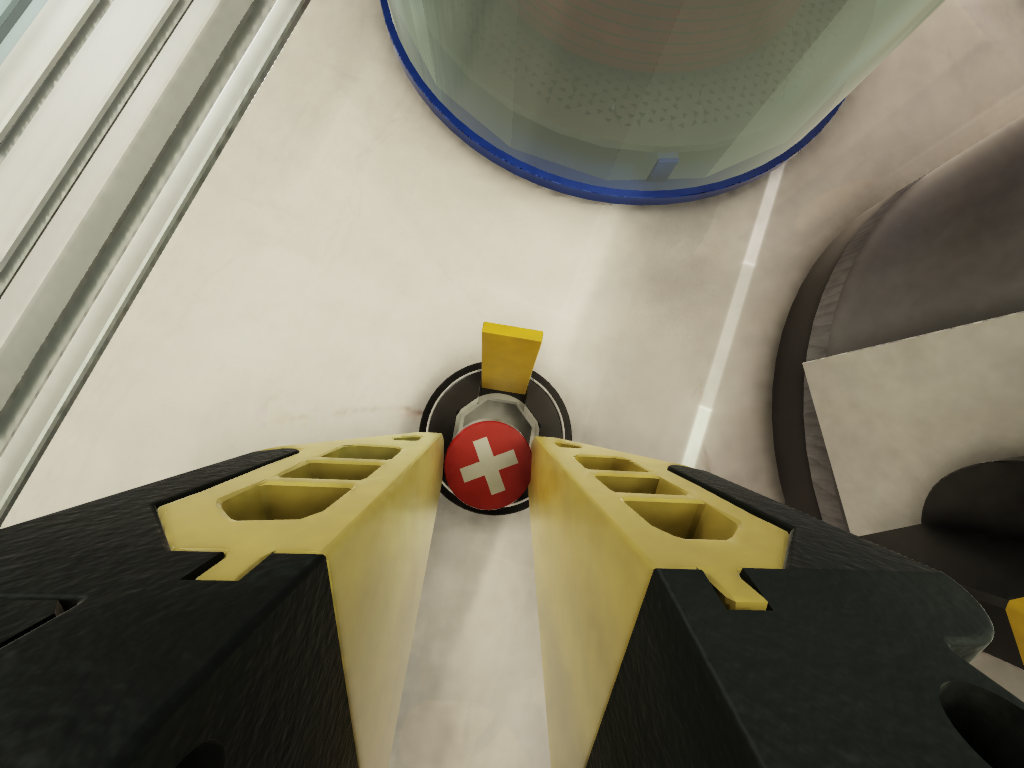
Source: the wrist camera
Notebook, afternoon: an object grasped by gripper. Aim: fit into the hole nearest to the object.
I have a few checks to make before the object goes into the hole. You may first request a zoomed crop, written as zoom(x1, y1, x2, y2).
zoom(370, 340, 630, 600)
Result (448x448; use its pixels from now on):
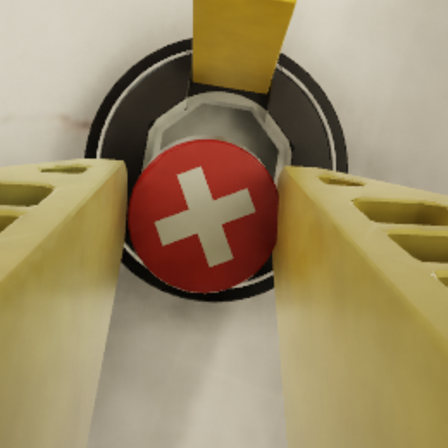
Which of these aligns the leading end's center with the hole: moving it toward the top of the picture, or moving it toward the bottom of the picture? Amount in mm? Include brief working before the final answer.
Leading end at [205, 205], hole at [215, 175]
Gap along the axis ≈ 12.2 mm
Pushed straight in, it lands at [206, 200]
Its miss has a component of 24.4 px toward the bottom of the picture
Scale that way ≈ 5.77 px/mm
Offset = 24.4 / 5.77 = 4.2 mm
=> 4.2 mm up
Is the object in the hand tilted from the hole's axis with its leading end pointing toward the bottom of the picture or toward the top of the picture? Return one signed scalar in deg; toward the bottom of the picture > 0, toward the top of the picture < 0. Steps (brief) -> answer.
Leading end at [205, 205]
10 mm back along its center line: [205, 220]
If it were straight, that would be at [203, 210]
The difference has a component of 10.2 px toward the bottom of the picture
At about 7.34 px/mm, that's 10.2 / 7.34 = 1.4 mm
Its back end leans asin(1.4 / 10) = 8° that way, so its leading end points toward the top of the picture
=> -8
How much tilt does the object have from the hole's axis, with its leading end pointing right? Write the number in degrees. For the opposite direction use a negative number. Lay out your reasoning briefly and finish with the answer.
Leading end at [205, 205]
10 mm back along its center line: [205, 220]
If it were straight, that would be at [203, 210]
The difference has a component of 1.9 px right
At about 7.19 px/mm, that's 1.9 / 7.19 = 0.3 mm
Its back end leans asin(0.3 / 10) = 2° that way, so its leading end points left
=> -2
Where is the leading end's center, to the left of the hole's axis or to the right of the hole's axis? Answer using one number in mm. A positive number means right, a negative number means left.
-1.5
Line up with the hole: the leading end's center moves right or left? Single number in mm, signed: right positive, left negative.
1.5
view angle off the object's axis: 12 degrees
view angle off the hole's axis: 1 degree
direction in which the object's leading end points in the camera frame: [-0.07, 0.00, 1.00]
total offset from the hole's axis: 4.5 mm
